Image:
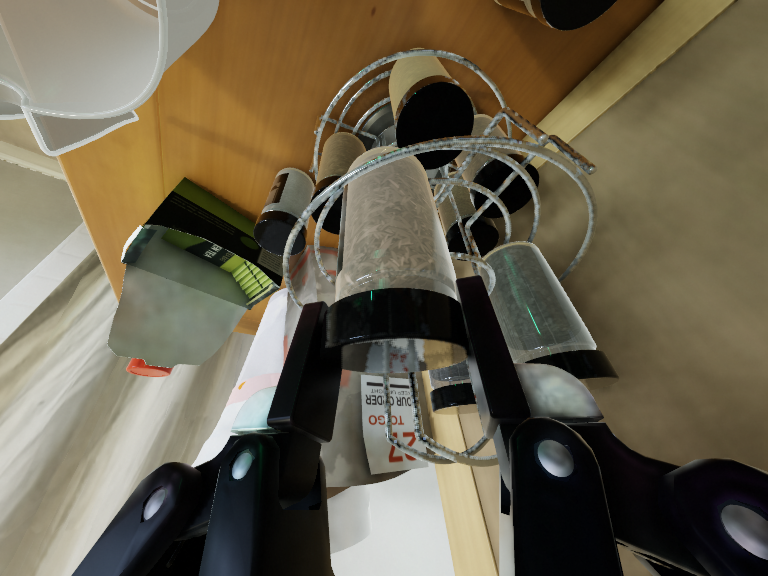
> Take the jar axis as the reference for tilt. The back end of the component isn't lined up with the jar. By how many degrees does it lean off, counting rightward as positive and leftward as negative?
-2°

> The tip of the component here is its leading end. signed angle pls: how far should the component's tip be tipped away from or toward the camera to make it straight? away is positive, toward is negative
+6°

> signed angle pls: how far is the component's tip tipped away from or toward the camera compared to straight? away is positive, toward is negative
-6°

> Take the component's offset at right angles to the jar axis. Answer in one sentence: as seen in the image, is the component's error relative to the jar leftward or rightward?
Its error is leftward.

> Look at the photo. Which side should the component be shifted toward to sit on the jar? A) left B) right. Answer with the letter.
B
